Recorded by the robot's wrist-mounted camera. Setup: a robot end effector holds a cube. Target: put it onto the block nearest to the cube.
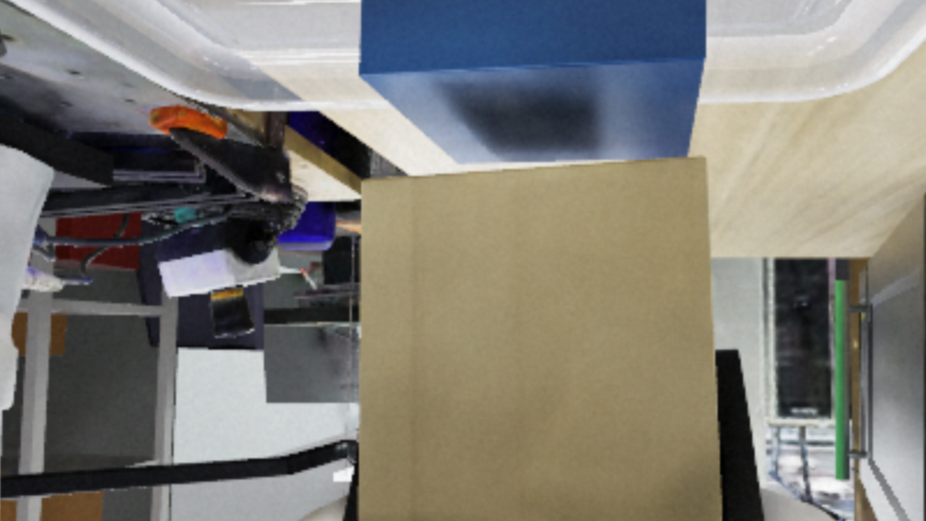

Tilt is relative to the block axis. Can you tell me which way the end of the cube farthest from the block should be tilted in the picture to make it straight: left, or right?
Left
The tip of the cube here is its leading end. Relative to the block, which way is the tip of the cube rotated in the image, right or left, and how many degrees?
Left, 2 degrees
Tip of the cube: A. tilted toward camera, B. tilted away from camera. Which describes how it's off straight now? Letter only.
B
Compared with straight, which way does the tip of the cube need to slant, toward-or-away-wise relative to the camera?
Toward the camera
